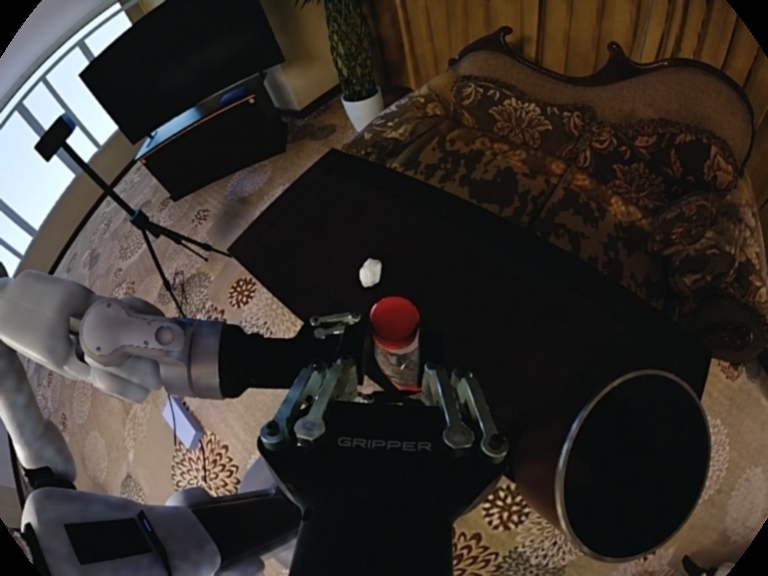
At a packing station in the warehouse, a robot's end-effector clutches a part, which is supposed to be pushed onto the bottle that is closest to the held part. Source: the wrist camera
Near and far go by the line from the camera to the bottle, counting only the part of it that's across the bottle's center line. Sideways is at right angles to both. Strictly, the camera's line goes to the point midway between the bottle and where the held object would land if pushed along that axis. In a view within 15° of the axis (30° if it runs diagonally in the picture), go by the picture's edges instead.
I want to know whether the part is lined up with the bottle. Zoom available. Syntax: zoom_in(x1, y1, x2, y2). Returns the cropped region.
zoom_in(340, 280, 460, 400)
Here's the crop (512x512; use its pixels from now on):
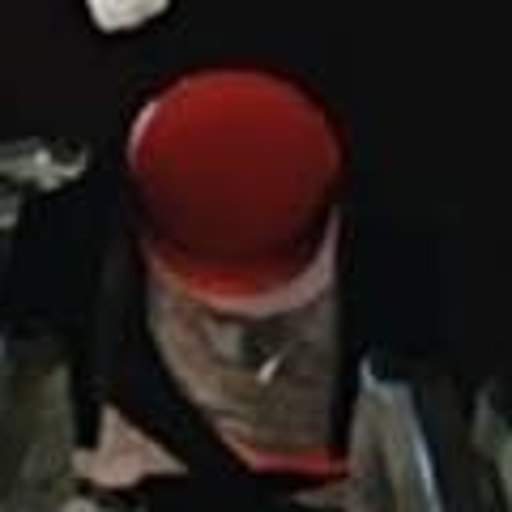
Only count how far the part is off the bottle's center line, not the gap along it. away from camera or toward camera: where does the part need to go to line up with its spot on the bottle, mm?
away from camera, 6.8 mm
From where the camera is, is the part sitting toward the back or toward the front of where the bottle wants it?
front
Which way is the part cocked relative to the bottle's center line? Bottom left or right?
Left
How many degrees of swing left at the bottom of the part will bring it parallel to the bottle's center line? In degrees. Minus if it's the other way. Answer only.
-9.4
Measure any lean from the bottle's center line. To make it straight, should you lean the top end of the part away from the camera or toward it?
away
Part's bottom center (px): (231, 203)
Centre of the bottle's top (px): (258, 223)
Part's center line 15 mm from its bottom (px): (232, 168)
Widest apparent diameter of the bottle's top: 185 px
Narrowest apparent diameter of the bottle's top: 171 px
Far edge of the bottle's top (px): (221, 147)
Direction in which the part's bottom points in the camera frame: [0.02, 0.45, 0.89]
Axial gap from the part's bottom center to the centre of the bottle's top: 31.0 mm
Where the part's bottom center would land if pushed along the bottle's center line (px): (261, 262)
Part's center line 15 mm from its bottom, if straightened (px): (213, 167)
